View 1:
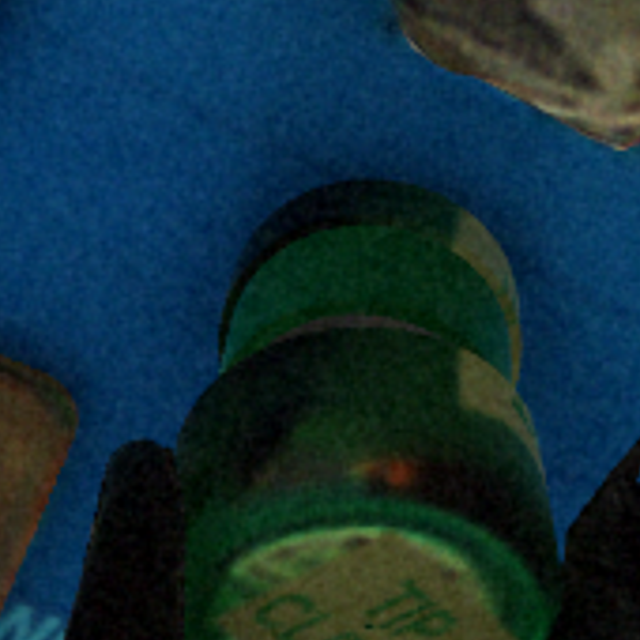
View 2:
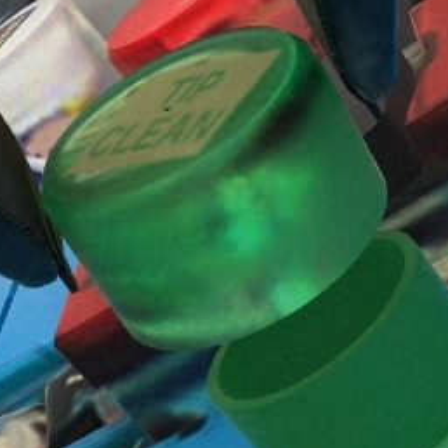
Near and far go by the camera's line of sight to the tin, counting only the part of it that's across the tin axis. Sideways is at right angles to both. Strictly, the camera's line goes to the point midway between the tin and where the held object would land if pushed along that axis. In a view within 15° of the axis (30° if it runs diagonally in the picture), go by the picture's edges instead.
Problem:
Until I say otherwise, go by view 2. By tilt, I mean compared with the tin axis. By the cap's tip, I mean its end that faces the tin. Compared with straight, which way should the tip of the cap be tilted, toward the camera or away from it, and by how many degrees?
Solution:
Toward the camera, 8°

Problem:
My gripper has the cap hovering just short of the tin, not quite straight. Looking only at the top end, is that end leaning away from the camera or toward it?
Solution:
Toward the camera.

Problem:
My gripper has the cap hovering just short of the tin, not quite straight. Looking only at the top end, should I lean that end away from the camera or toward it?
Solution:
Away from the camera.

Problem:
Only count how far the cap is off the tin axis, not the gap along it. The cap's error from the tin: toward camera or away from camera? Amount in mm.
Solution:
Away from camera, 2.1 mm.

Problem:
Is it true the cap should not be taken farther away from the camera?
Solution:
Yes

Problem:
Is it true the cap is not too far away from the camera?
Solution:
No

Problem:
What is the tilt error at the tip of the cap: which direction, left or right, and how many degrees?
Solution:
Left, 7°

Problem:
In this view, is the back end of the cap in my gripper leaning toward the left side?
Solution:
No
